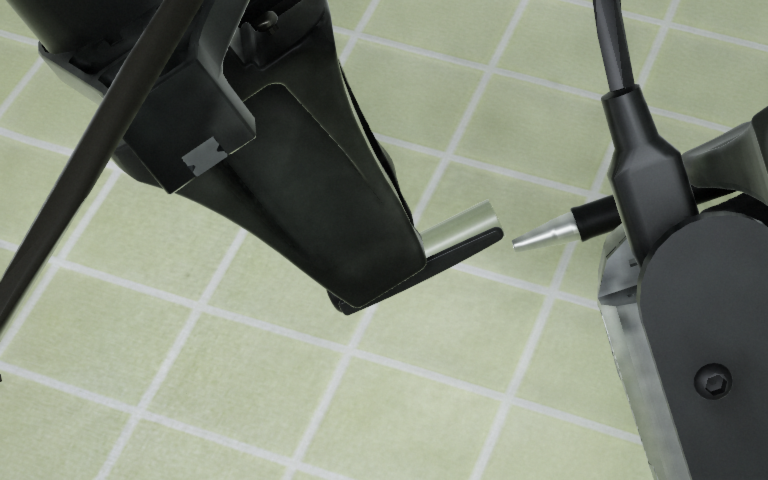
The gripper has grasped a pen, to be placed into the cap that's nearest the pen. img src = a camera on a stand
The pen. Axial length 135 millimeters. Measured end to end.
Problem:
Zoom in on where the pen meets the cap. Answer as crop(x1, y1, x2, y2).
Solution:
crop(470, 140, 670, 340)
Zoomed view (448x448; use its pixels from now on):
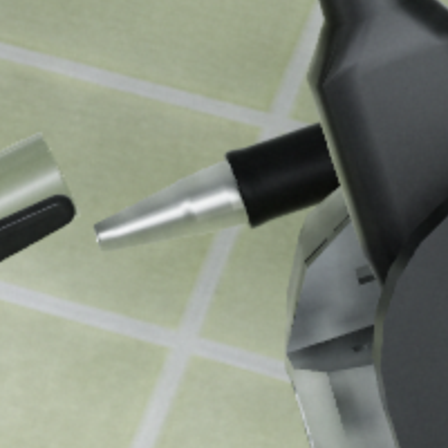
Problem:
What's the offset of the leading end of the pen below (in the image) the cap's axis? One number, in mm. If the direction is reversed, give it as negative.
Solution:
+7.9
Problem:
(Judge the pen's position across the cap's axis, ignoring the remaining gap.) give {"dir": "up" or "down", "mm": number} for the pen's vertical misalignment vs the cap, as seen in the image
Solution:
{"dir": "down", "mm": 7.9}
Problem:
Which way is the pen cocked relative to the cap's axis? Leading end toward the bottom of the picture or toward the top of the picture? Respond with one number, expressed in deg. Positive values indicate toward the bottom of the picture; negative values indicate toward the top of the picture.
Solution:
-7
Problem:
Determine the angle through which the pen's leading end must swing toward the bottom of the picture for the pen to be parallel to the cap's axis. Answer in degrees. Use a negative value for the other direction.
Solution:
+7
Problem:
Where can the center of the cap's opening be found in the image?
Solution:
(60, 173)
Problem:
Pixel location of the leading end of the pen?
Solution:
(97, 239)
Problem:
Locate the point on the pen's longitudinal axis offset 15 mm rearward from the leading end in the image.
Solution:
(233, 192)
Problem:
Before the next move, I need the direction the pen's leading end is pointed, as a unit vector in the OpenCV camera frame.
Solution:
[-0.95, 0.32, 0.05]
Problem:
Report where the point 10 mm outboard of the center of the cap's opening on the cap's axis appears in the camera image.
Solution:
(146, 131)
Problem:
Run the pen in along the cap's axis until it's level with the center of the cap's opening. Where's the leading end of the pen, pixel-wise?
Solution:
(93, 241)
